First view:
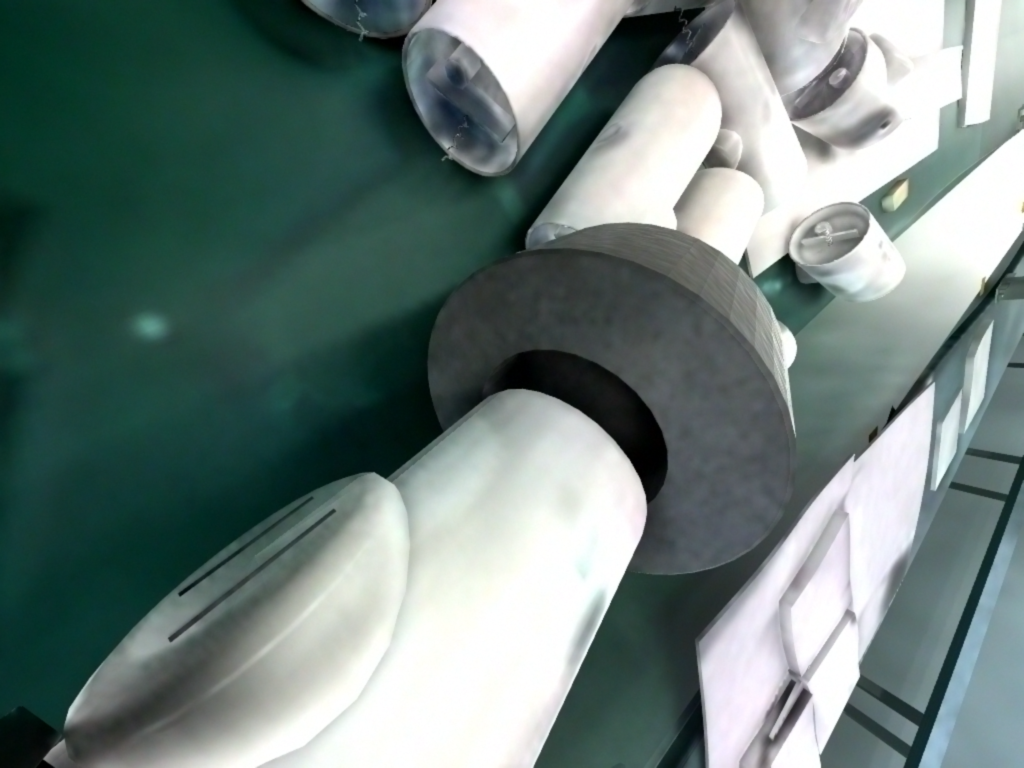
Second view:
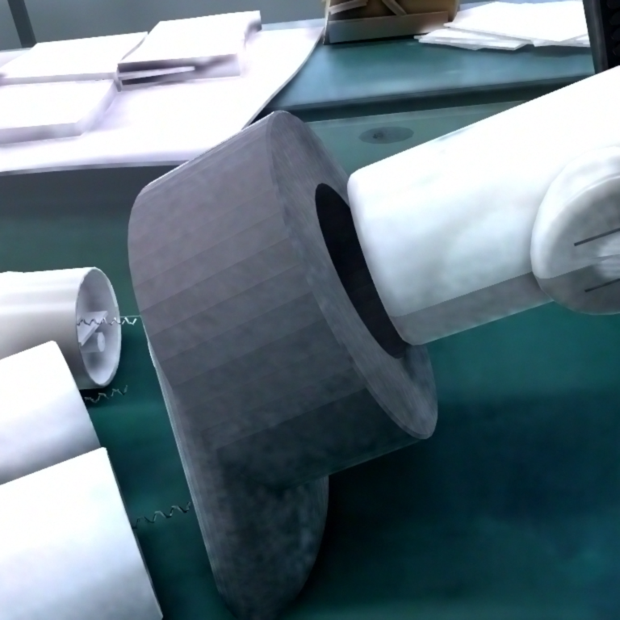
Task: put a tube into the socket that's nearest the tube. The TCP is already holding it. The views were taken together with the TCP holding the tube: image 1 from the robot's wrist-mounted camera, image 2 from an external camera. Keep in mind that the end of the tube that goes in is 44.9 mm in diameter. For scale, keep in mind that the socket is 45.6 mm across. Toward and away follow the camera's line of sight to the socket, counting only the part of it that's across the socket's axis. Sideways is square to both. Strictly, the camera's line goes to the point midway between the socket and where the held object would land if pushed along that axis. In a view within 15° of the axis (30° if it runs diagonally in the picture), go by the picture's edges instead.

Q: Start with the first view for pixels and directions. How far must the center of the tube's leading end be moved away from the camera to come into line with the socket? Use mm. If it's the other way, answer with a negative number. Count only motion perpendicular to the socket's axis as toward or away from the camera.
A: -5.4

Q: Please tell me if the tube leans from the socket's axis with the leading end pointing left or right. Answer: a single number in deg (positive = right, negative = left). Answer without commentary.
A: 3

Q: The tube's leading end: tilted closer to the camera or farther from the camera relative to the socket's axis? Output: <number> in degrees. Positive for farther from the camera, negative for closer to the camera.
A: -6
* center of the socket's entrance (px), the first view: x=561, y=440
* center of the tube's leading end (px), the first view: x=554, y=465
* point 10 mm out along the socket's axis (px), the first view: x=541, y=468
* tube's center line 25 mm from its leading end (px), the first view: x=485, y=550
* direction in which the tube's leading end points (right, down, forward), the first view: [0.60, -0.50, 0.62]
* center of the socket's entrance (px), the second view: x=363, y=270
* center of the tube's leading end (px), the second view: x=376, y=262
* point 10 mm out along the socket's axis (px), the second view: x=401, y=252
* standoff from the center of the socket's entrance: 2.6 mm
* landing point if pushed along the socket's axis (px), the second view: x=367, y=266
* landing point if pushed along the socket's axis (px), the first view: x=559, y=458
